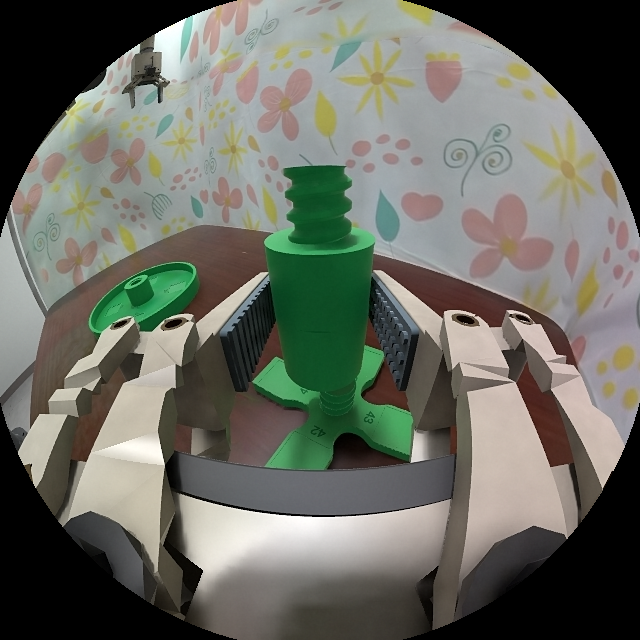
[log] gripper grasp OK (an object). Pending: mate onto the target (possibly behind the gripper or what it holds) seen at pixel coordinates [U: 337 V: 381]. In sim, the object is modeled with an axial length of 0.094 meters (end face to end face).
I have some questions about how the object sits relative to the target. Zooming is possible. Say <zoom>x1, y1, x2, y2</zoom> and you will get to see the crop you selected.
<zoom>220, 260, 440, 480</zoom>
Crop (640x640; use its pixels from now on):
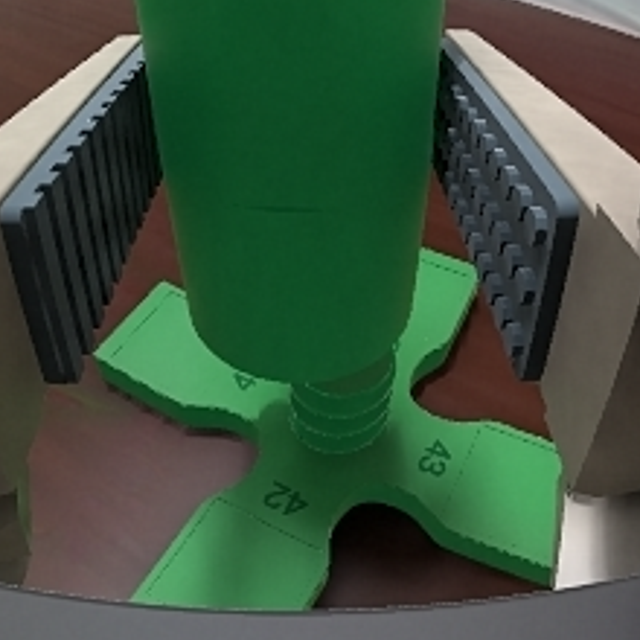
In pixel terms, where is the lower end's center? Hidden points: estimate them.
(300, 292)
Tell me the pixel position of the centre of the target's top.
(342, 353)
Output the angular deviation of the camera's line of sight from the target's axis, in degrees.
37 deg
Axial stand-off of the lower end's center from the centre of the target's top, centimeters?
2.29 cm
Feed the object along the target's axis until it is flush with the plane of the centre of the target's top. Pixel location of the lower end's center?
(300, 363)
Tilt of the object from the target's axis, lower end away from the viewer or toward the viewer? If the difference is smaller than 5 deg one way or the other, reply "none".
none
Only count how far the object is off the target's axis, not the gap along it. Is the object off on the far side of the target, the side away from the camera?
No
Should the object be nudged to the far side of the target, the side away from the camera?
Yes
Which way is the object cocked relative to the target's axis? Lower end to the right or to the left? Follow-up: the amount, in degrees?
right, 1 deg
